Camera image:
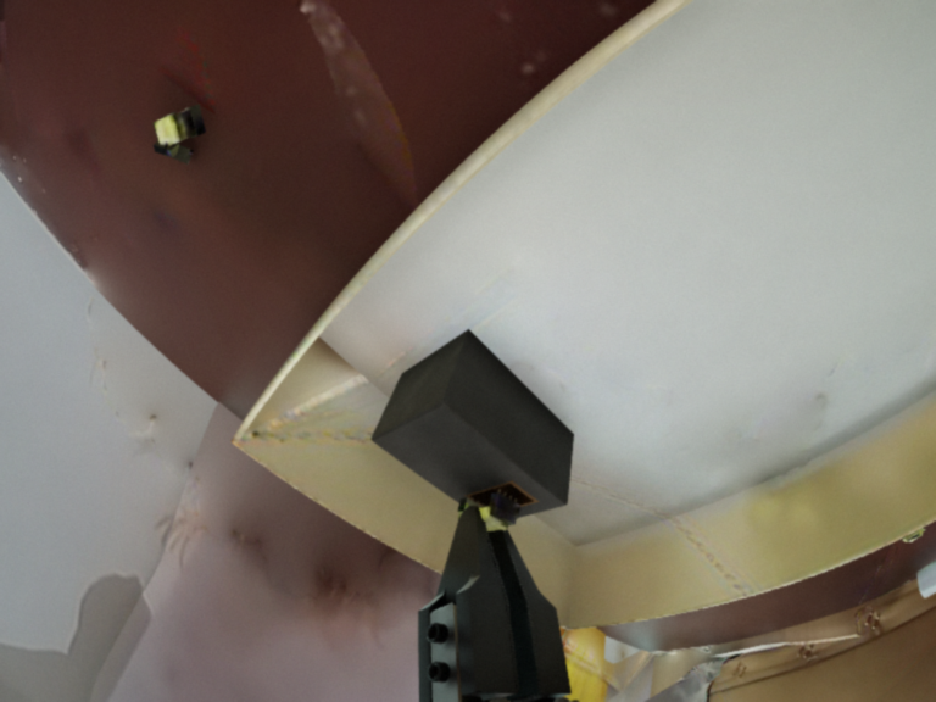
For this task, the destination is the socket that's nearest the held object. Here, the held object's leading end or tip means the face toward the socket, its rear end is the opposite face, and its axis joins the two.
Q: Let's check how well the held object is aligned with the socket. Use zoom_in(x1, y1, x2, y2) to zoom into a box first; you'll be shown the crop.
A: zoom_in(430, 410, 570, 550)
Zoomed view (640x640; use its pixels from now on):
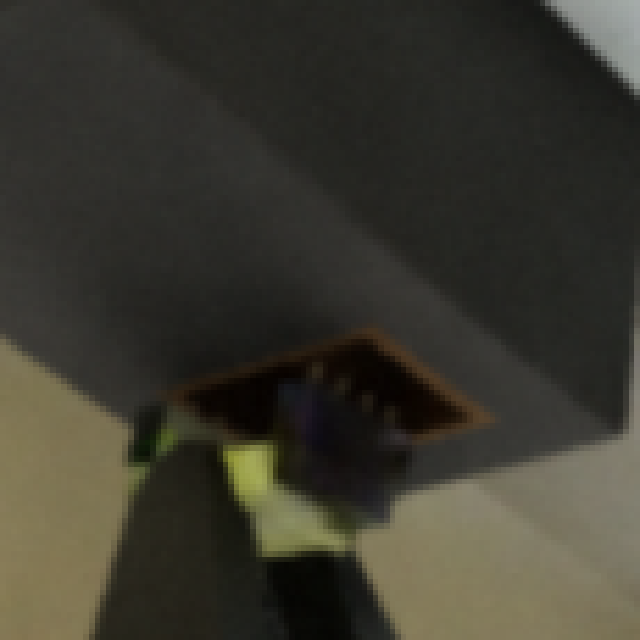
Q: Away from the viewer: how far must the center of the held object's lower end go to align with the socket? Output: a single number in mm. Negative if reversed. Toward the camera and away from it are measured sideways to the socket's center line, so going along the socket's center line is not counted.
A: 2
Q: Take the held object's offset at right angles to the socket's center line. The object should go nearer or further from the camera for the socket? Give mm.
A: Further, 2 mm.
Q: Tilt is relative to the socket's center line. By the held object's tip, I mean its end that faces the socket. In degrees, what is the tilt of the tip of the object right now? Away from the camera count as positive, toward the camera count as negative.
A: -8°
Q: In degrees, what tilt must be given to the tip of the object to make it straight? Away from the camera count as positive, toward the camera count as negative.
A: +8°
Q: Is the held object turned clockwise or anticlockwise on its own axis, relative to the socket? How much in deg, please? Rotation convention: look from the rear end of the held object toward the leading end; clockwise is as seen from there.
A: 3° clockwise
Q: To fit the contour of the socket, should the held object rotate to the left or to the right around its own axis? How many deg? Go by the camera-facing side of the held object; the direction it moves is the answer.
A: 3° left
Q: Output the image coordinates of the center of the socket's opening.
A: [323, 408]
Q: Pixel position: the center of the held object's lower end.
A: [278, 400]
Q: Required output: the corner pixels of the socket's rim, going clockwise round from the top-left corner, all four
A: [178, 395], [365, 338], [473, 419], [286, 469]
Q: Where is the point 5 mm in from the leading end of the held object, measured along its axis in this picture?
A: [264, 466]
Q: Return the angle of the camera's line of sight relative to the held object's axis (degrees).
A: 68
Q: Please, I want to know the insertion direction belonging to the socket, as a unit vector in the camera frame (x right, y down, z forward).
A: [0.22, -0.64, 0.73]
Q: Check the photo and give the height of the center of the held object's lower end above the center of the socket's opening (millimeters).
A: 1
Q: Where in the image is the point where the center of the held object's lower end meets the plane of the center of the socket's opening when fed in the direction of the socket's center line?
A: [282, 383]
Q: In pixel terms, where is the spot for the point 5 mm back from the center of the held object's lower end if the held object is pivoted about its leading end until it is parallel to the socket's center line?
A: [264, 462]
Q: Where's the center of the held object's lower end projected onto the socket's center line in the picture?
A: [320, 424]
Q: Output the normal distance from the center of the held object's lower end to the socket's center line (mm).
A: 4
